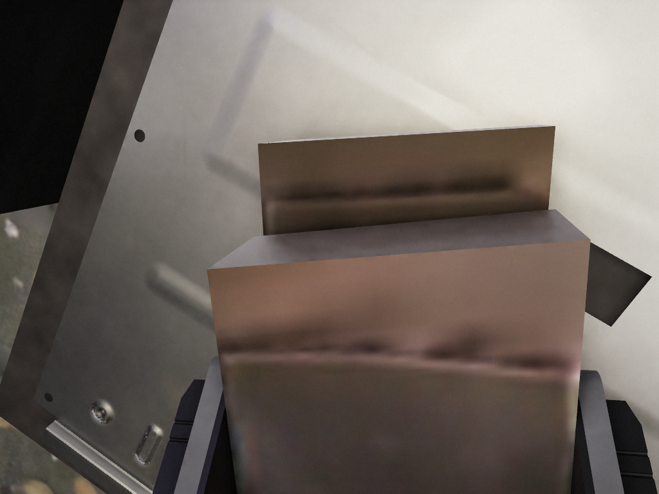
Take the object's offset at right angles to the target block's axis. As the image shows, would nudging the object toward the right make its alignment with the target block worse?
Yes

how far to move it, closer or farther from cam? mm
closer, 5.9 mm

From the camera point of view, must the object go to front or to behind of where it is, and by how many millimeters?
To front, 5.9 mm

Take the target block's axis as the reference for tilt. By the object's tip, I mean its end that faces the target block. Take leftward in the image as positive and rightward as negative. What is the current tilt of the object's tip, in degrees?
4.8°

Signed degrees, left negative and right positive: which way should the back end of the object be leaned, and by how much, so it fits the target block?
-4.8°
